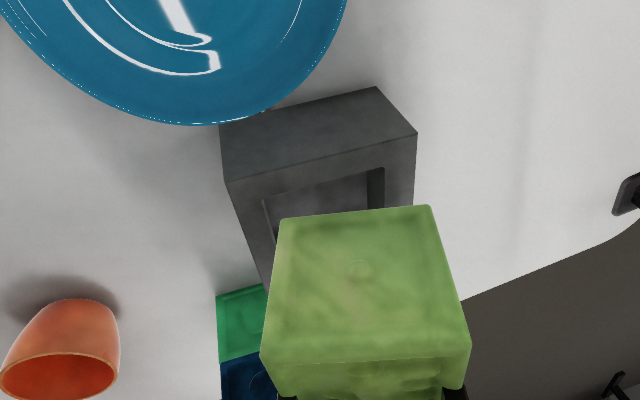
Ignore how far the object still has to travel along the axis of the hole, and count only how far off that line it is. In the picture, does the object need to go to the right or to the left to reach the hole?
It needs to go to the left.
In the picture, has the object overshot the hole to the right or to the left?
It has overshot to the right.
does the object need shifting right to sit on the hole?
no
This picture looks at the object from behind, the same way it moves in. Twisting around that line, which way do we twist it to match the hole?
Clockwise.
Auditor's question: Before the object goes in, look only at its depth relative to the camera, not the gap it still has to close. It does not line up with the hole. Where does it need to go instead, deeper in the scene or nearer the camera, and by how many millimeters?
Deeper in the scene, 9.0 mm
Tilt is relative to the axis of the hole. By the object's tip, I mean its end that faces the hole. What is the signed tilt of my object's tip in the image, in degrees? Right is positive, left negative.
15°
